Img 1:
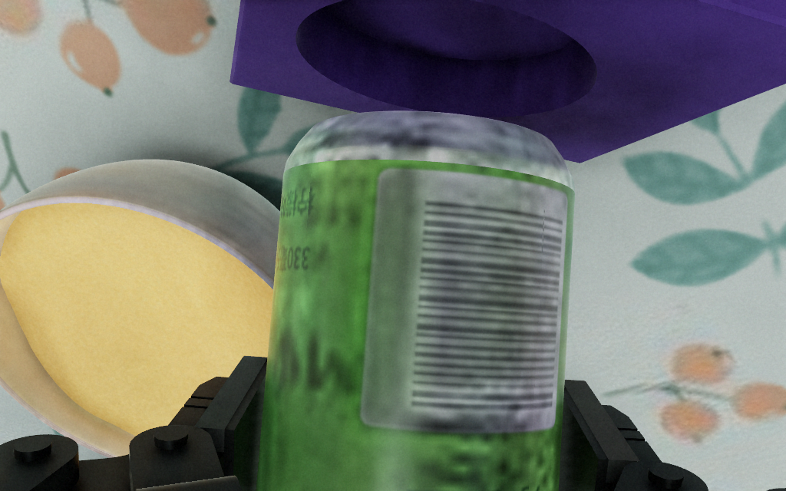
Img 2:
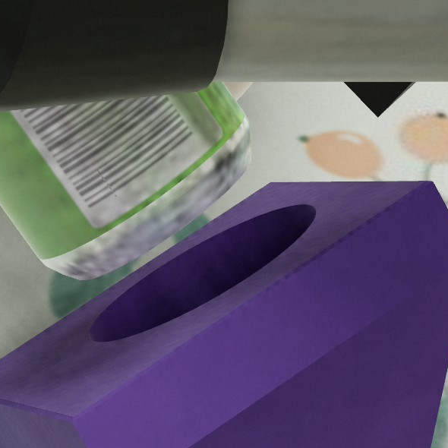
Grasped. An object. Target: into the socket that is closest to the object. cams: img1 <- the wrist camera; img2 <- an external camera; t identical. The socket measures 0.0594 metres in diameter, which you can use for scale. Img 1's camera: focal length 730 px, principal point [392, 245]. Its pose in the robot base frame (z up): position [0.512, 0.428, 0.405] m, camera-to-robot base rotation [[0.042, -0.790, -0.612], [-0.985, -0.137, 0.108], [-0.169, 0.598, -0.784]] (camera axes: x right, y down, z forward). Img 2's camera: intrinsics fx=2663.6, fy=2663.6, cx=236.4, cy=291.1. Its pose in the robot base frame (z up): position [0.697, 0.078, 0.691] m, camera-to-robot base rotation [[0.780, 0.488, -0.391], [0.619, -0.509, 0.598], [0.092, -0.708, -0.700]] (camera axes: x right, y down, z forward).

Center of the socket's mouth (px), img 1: [443, 67]
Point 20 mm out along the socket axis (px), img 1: [429, 163]
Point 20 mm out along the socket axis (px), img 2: [158, 197]
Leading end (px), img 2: [164, 217]
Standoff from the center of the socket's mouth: 14.9 mm
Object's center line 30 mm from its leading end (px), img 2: [88, 110]
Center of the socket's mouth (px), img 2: [201, 272]
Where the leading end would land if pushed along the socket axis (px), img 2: [195, 272]
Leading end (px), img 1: [431, 142]
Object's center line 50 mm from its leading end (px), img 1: [413, 393]
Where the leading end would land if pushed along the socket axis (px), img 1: [441, 72]
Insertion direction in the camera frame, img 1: [0.15, -0.98, 0.13]
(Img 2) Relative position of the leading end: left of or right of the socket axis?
Left
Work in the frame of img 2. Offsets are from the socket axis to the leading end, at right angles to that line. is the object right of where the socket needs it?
no
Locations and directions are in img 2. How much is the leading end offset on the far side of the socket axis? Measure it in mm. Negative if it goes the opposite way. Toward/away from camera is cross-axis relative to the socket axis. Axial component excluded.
+2.5
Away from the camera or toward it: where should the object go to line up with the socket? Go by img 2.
Toward it
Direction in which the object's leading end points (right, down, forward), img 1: [0.07, -0.99, 0.08]
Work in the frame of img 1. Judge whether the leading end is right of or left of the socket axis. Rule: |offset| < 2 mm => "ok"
ok
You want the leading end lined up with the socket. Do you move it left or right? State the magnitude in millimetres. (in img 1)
Right, 0.3 mm
